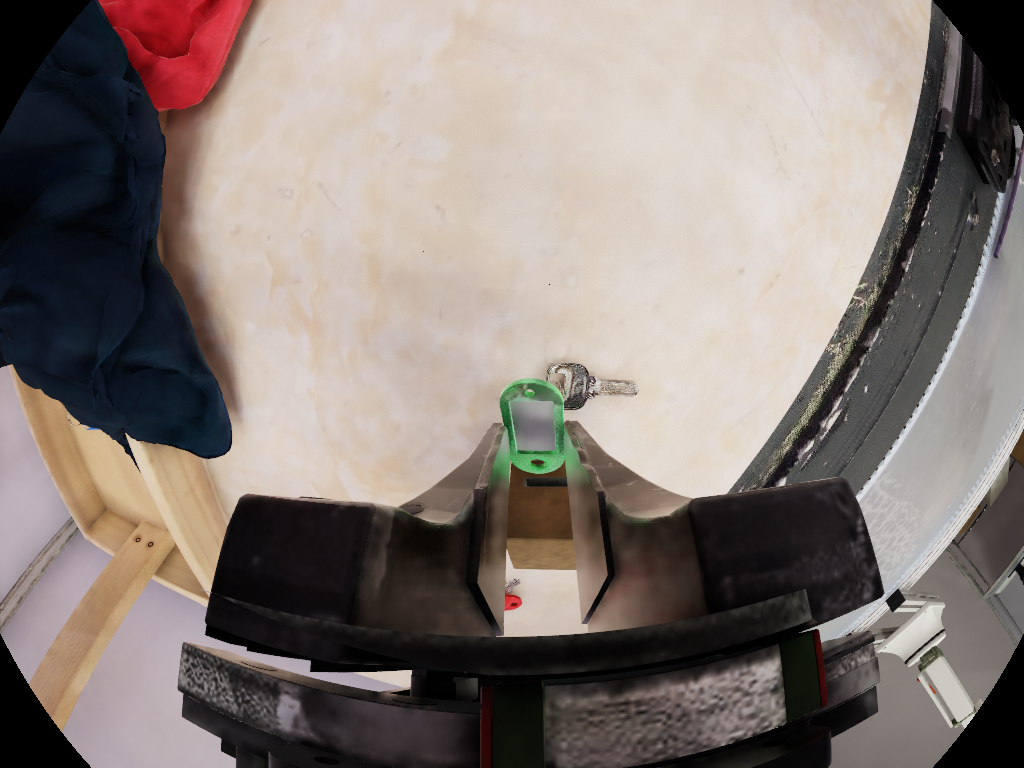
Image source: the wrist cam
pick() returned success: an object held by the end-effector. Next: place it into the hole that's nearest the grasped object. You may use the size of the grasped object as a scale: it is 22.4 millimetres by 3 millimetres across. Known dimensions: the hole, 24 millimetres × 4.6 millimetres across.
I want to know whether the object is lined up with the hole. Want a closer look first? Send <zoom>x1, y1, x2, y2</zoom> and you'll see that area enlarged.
<zoom>430, 320, 640, 530</zoom>
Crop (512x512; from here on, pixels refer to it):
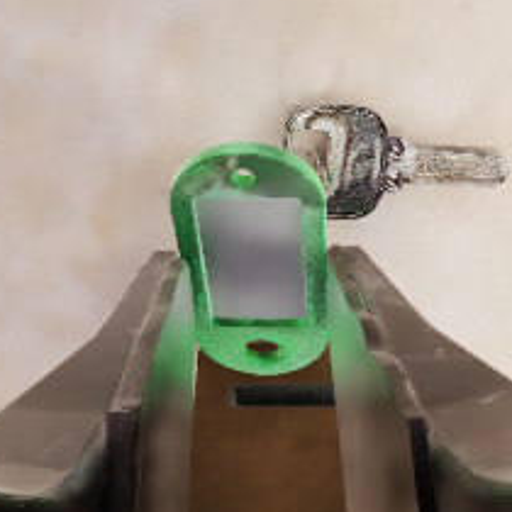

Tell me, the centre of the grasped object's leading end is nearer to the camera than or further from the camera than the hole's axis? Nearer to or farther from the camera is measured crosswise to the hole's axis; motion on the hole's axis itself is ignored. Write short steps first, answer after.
Leading end at (264, 369), hole at (297, 395)
Gap along the axis ≈ 16.1 mm
Pushed straight in, it lands at (270, 416)
Its miss has a component of 18.5 px nearer to the camera
Scale that way ≈ 4.63 px/mm
Offset = 18.5 / 4.63 = 4.0 mm
So: nearer

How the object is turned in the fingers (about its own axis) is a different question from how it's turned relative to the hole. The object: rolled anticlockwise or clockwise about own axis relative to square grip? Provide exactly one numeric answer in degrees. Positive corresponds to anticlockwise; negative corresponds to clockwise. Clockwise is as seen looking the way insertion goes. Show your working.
Across its leading end, its midline runs from (234, 368) to (295, 370)
Square in the fingers, that would run from (233, 371) to (295, 367)
So it's rolled about 7° clockwise
So: -7

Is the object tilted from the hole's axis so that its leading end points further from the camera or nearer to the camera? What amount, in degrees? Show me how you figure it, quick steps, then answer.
Leading end at (264, 369)
30 mm back along its center line: (251, 246)
If it were straight, that would be at (251, 257)
The difference has a component of 11.4 px further from the camera
At about 5.25 px/mm, that's 11.4 / 5.25 = 2.2 mm
Its back end leans asin(2.2 / 30) = 4° that way, so its leading end points nearer to the camera
So: nearer, 4°

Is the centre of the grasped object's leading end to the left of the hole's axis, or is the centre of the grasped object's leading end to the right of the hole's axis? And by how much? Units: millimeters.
left, 5.4 mm

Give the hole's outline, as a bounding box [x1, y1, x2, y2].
[232, 384, 363, 406]

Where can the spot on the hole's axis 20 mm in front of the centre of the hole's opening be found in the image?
(293, 334)

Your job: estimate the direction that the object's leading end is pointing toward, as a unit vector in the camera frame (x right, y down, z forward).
[0.11, 0.76, 0.64]
